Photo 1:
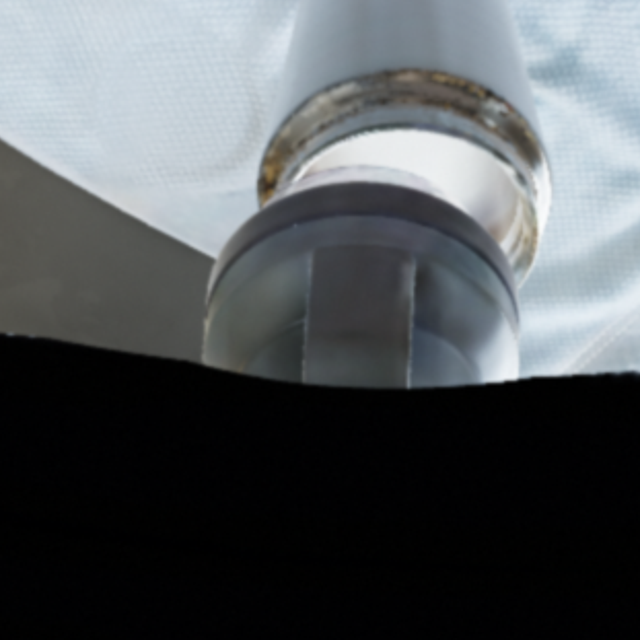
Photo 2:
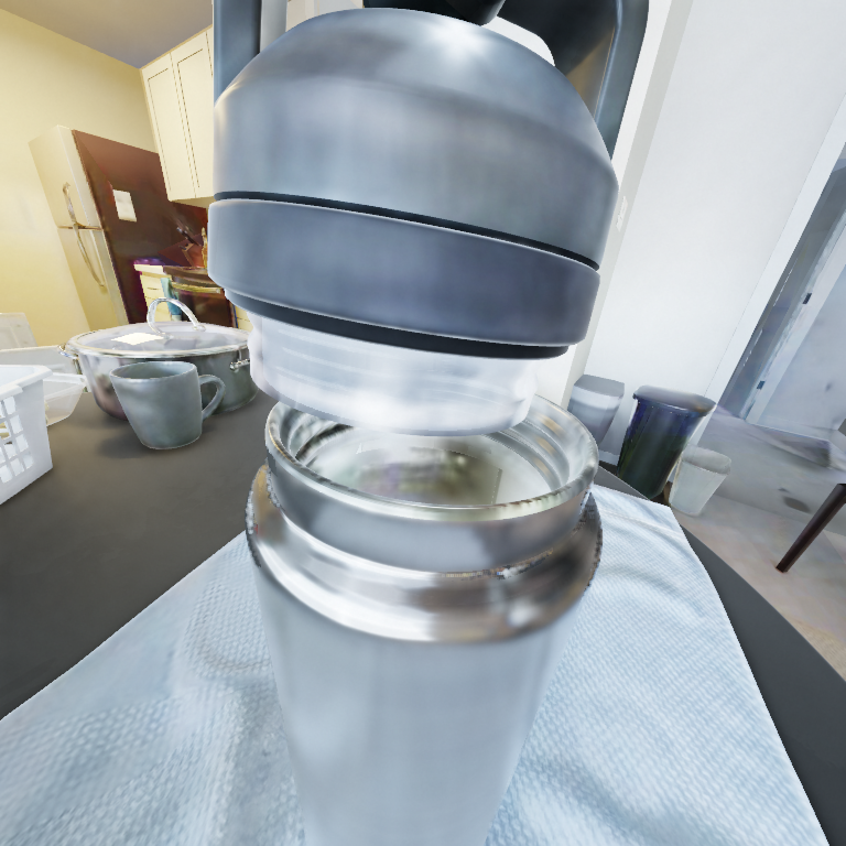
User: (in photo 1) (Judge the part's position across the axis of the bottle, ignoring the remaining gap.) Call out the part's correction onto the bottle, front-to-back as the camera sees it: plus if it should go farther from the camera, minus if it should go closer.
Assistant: -7 mm
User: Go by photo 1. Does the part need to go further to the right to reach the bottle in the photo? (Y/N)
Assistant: Y
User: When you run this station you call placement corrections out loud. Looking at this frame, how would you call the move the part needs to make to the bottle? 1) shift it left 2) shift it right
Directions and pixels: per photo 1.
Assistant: 2
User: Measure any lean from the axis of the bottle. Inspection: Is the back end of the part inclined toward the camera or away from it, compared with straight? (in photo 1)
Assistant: The back end is inclined 5° toward the camera.
